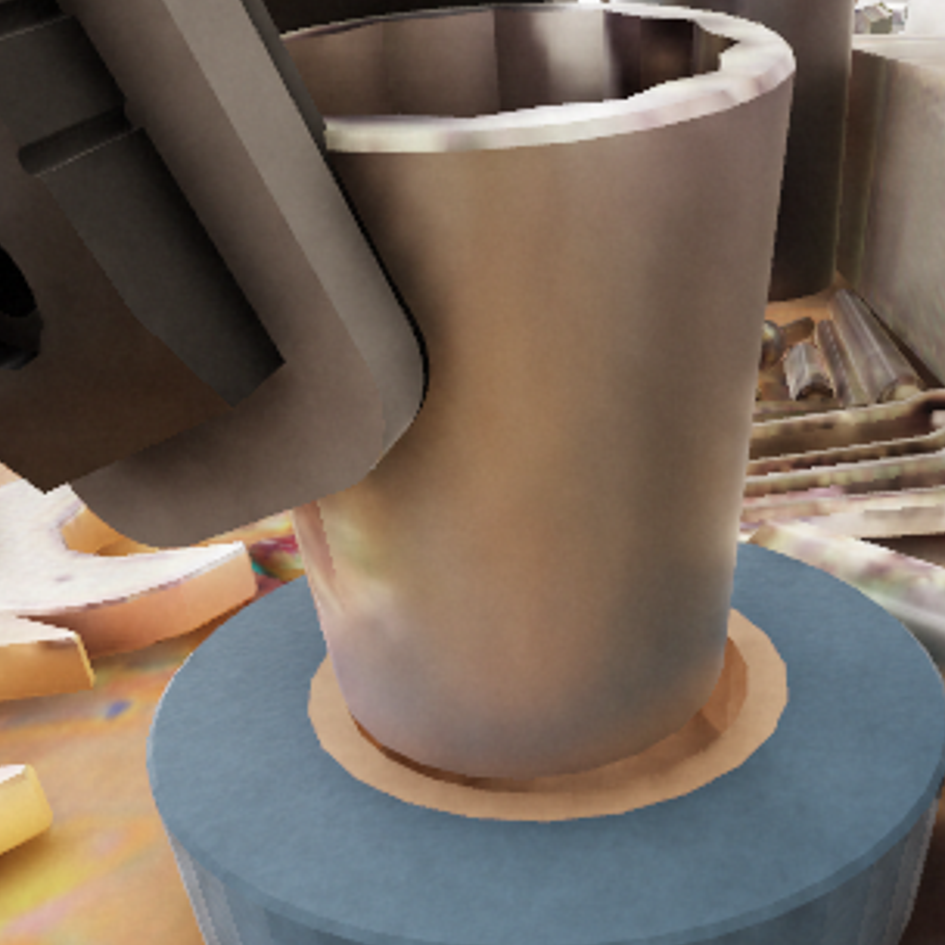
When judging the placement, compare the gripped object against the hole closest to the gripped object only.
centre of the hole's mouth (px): x=547, y=673
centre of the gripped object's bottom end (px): x=530, y=646
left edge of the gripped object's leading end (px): x=337, y=658
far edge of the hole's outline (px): x=541, y=584
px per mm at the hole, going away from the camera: 5.8
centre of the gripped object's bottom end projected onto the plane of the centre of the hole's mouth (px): x=532, y=687
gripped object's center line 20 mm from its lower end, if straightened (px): x=515, y=398
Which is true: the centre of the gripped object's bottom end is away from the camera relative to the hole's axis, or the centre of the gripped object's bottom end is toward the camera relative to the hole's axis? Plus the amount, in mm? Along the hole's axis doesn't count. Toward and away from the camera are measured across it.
2 mm toward
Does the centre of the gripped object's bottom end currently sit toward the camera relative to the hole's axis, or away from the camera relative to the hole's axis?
toward
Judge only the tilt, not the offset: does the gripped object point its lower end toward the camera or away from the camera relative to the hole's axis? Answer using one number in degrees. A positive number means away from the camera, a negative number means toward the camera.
7
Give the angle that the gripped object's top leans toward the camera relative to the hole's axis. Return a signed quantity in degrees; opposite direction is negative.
7
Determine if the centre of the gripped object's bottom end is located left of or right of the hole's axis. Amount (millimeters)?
1 mm left
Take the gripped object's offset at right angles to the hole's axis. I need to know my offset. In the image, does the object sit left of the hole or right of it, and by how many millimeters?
Left of it, 1 mm
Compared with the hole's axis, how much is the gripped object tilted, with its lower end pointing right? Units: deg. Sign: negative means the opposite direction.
1
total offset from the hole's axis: 3 mm
